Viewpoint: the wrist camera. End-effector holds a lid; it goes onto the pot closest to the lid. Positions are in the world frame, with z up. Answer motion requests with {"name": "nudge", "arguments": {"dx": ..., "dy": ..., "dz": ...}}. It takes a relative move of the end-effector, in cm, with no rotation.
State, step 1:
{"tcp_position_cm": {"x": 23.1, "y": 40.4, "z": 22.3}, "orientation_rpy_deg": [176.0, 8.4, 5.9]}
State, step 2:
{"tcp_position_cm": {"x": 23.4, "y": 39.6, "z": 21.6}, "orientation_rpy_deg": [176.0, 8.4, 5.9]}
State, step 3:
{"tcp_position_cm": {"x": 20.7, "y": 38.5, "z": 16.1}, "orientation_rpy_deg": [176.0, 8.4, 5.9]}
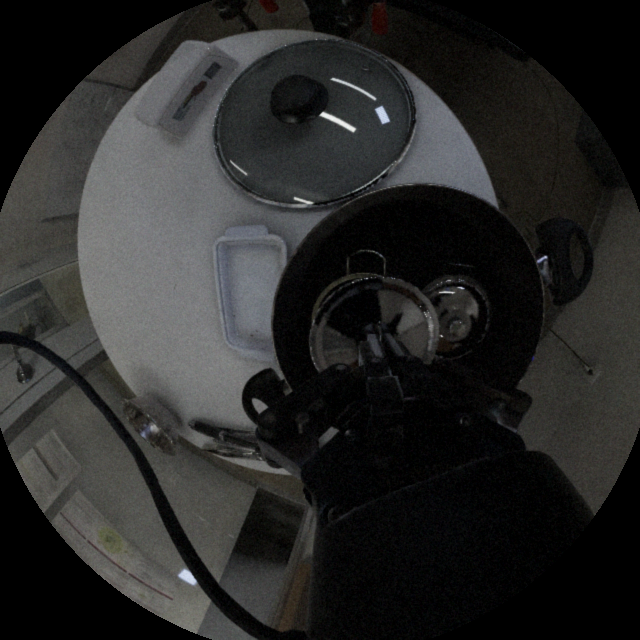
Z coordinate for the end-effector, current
16.1 cm
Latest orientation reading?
[176.0, 8.4, 5.9]
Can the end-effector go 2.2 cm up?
{"name": "nudge", "arguments": {"dx": 0.0, "dy": 0.0, "dz": 2.2}}
